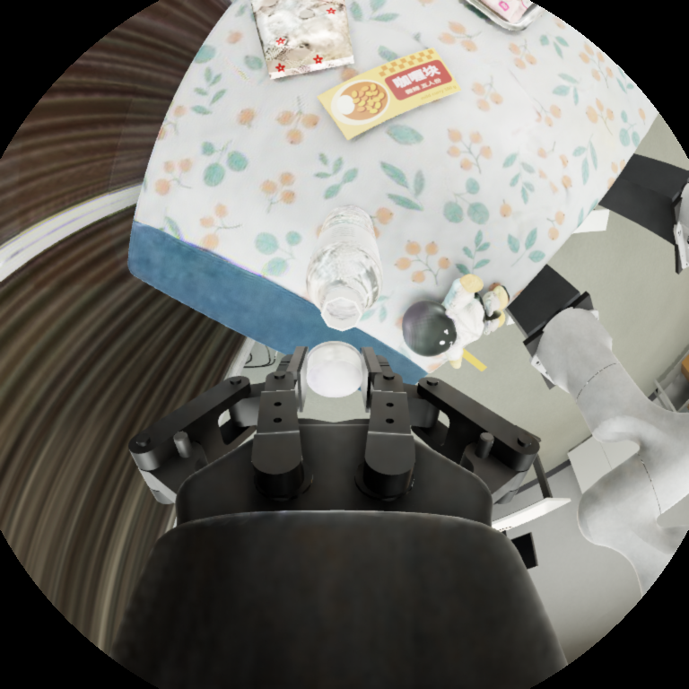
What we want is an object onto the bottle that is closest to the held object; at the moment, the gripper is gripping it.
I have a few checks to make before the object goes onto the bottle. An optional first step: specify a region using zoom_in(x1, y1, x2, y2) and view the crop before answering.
zoom_in(250, 260, 380, 390)
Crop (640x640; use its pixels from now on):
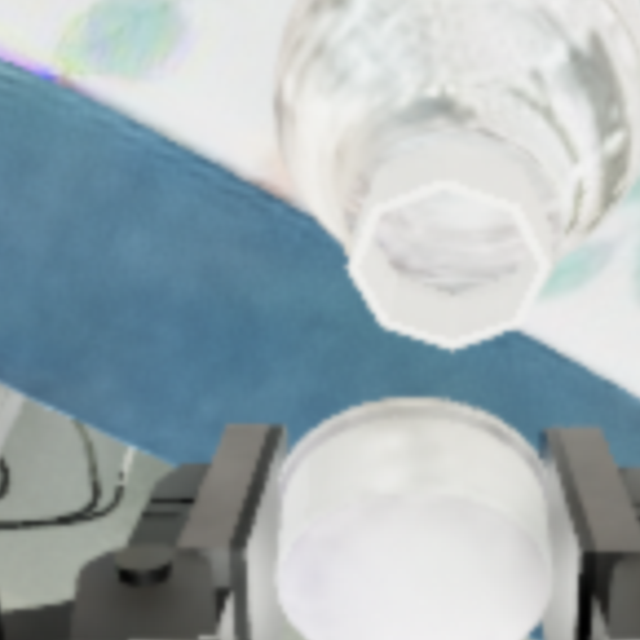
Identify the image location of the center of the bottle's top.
x=448, y=267
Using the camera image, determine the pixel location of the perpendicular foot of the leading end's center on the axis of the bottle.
x=436, y=424
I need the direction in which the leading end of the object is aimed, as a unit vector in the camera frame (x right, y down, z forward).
[-0.03, -0.64, 0.77]
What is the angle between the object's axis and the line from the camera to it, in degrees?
43.5
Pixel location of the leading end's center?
x=413, y=503
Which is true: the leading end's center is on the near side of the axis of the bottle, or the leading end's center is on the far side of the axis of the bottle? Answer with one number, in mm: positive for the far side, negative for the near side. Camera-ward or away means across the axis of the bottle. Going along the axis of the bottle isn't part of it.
+12
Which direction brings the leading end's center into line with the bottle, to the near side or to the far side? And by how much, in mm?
12 mm to the near side
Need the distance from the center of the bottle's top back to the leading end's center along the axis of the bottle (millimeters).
31
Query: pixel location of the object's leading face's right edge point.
x=550, y=508
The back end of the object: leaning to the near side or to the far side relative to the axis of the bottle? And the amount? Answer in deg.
0.3° to the near side
